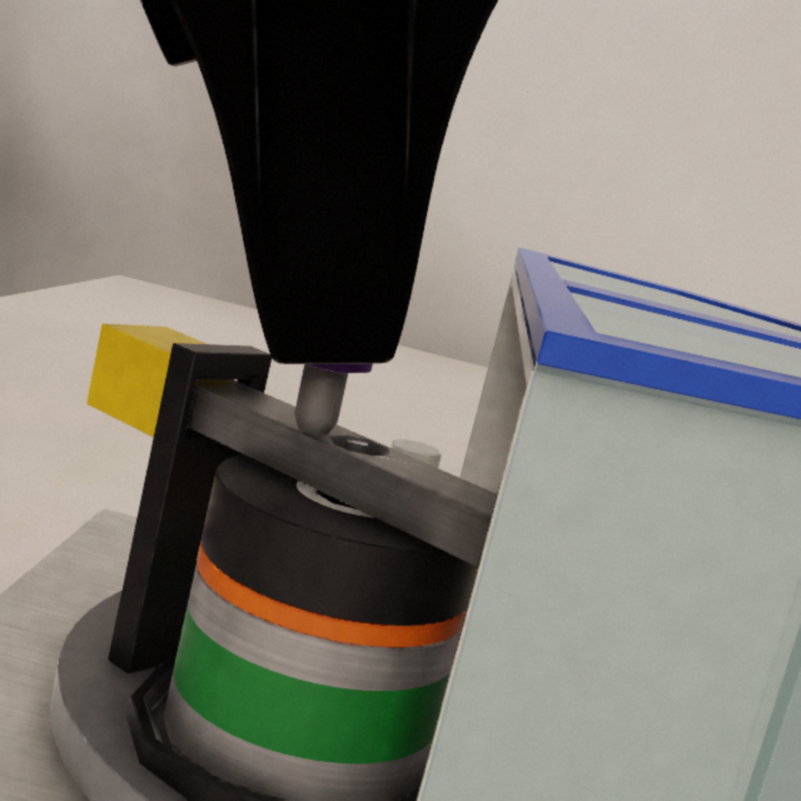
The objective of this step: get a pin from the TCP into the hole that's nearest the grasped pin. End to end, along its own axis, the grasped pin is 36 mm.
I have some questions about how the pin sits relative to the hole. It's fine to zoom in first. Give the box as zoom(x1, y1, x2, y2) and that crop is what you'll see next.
zoom(220, 270, 440, 490)
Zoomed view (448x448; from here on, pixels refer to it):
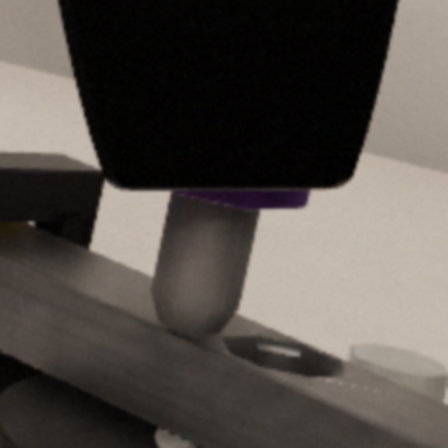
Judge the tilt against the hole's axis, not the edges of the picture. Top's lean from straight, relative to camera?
5° toward the camera.
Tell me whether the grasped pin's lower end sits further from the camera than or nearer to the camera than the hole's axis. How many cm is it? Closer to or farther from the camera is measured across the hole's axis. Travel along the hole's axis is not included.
Nearer, 0.04 cm
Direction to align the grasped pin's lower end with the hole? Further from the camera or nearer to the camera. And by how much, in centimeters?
Further, 0.04 cm
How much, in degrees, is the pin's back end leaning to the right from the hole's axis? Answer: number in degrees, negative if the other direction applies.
-1
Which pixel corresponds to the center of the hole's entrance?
(283, 356)
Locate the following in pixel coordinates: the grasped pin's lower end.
(189, 325)
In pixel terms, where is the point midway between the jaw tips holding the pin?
(239, 132)
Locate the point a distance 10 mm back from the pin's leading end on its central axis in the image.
(211, 222)
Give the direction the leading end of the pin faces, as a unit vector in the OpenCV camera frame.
[-0.22, 0.94, 0.28]
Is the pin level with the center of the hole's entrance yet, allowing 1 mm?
Yes
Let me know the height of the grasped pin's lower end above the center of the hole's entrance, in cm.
0.09 cm
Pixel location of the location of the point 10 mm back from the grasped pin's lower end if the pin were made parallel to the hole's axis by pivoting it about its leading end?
(214, 220)
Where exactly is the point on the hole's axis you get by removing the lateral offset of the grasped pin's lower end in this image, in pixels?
(285, 347)
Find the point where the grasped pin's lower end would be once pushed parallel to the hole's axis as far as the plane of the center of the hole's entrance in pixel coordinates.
(187, 335)
